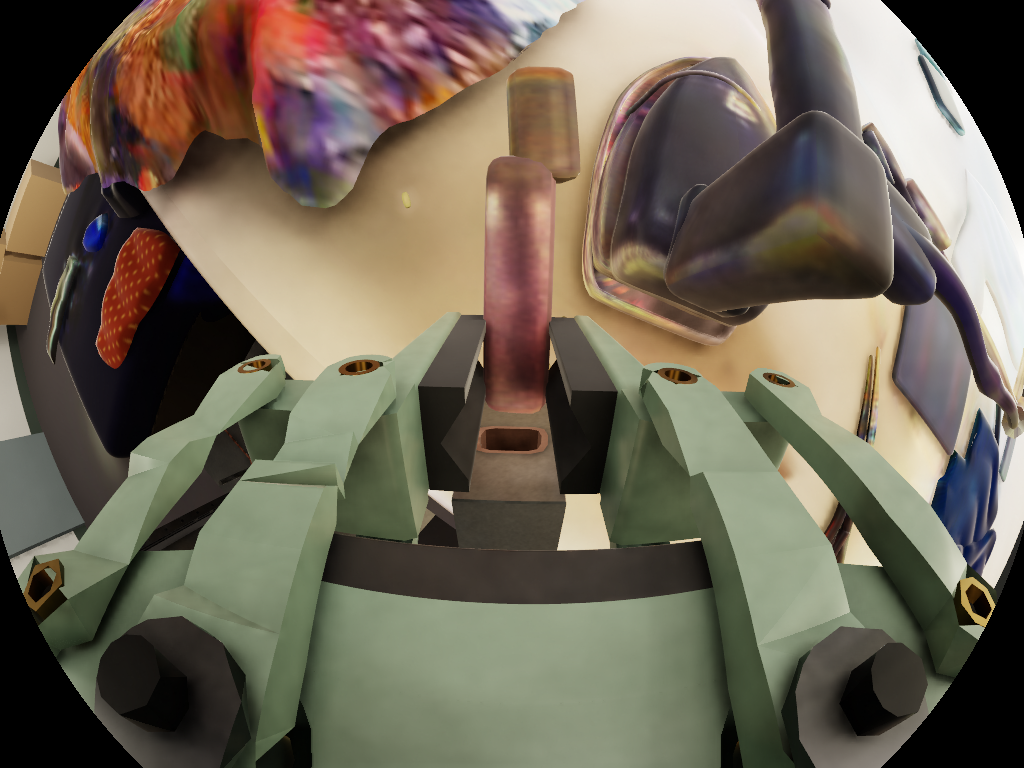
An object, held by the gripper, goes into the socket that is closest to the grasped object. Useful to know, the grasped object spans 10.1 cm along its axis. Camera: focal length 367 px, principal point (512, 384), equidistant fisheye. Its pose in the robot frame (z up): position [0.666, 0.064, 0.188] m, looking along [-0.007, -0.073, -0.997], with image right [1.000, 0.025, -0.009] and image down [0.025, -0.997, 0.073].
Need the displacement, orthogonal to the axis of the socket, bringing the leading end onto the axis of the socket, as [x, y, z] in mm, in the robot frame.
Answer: [-1.7, 4.4, -8.2]
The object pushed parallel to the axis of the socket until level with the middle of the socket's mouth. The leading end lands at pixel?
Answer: (515, 458)
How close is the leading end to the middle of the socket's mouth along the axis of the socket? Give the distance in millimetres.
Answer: 19.1 mm
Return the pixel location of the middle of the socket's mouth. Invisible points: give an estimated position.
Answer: (510, 439)
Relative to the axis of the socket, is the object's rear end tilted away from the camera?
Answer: Yes
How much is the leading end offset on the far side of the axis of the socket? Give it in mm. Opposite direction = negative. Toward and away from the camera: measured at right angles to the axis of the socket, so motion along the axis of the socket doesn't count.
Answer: -9.4
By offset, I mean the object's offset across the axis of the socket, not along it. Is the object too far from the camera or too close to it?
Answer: Too close to the camera, by 9.4 mm.
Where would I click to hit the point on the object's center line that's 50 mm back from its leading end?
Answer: (520, 235)
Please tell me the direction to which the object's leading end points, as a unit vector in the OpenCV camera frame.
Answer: [-0.01, 0.95, 0.32]
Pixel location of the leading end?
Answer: (516, 411)
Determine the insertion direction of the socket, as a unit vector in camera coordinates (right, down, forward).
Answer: [-0.02, 0.84, 0.54]
